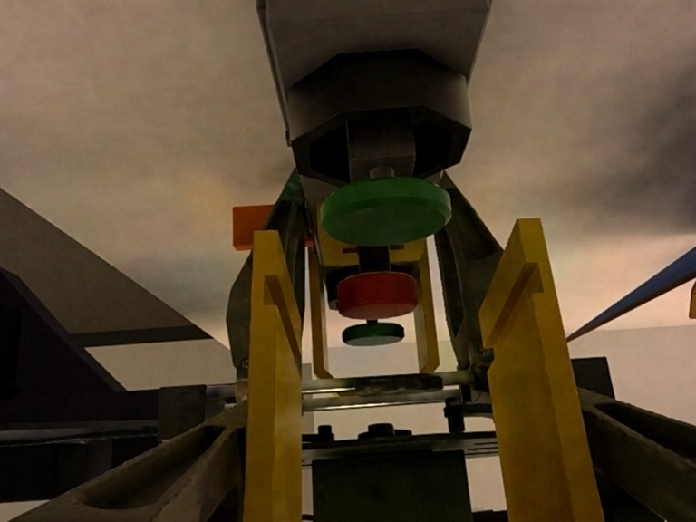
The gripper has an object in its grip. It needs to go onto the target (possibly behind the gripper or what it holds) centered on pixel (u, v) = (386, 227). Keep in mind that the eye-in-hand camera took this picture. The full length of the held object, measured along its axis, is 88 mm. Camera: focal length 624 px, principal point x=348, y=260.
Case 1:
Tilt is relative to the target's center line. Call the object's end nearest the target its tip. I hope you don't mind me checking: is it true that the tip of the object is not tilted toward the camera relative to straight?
Yes

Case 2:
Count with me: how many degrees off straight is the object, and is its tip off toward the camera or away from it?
11 degrees, away from the camera.

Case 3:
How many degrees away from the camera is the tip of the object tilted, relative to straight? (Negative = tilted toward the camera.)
11°
